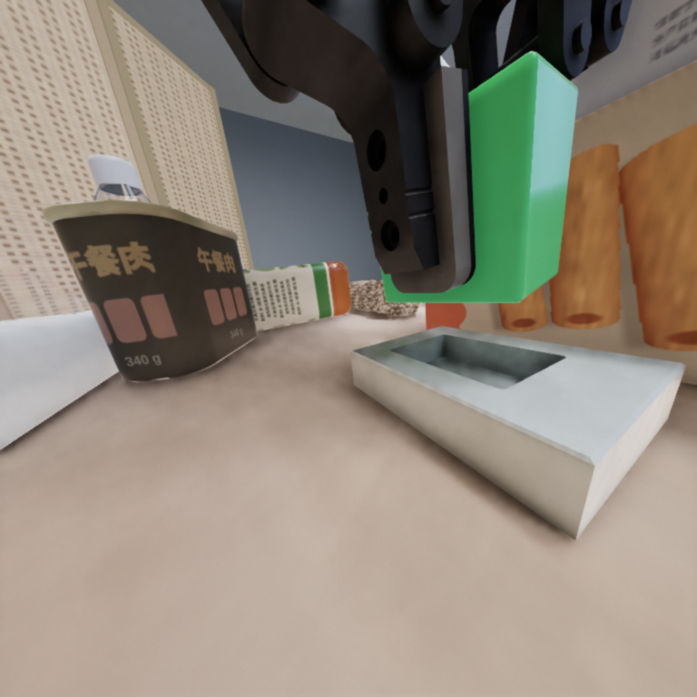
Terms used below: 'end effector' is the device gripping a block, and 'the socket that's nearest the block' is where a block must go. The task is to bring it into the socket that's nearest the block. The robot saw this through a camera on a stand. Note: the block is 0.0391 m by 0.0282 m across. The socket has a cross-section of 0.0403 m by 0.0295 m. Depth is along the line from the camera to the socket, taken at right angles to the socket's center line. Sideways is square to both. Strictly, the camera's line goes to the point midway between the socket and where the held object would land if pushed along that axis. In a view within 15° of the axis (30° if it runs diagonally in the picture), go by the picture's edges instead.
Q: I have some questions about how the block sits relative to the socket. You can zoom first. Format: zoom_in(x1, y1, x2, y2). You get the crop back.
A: zoom_in(400, 170, 690, 460)
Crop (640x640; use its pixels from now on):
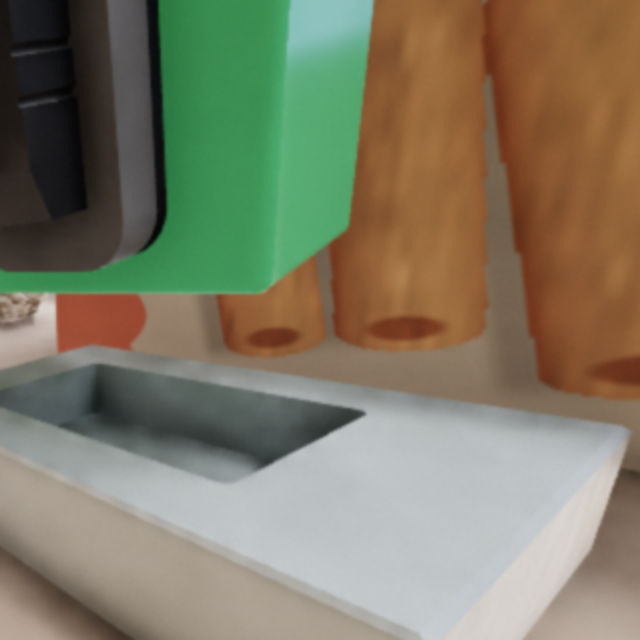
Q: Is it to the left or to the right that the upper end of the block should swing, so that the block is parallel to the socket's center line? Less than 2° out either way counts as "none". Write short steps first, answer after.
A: Lower end at [137, 267]
10 mm back along its center line: [134, 192]
If it were straight, that would be at [139, 191]
The difference has a component of 5.4 px to the left
At about 8.47 px/mm, that's 5.4 / 8.47 = 0.6 mm
Its upper end leans asin(0.6 / 10) = 3° that way, so its lower end points to the right
=> right
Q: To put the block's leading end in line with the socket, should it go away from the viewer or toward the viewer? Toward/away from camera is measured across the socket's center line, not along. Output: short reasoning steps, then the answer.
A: Lower end at [137, 267], socket at [142, 403]
Gap along the axis ≈ 19.0 mm
Pushed straight in, it lands at [132, 396]
Its miss has a component of 7.0 px away from the viewer
Scale that way ≈ 2.19 px/mm
Offset = 7.0 / 2.19 = 3.2 mm
=> toward
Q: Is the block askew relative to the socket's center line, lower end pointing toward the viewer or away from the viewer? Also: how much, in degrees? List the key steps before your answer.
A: If it were straight, the block would be seen about 84° from end-on
It's seen about 78° from end-on
Its upper end leans 84 - 78 = 6° toward the viewer, so its lower end points away from the viewer
=> 6° away
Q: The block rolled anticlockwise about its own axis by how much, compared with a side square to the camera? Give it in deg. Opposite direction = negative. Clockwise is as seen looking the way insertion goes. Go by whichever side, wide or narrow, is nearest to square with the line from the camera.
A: -27
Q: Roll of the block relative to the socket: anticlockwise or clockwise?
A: anticlockwise
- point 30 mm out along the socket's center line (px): [151, 180]
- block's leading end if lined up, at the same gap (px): [147, 269]
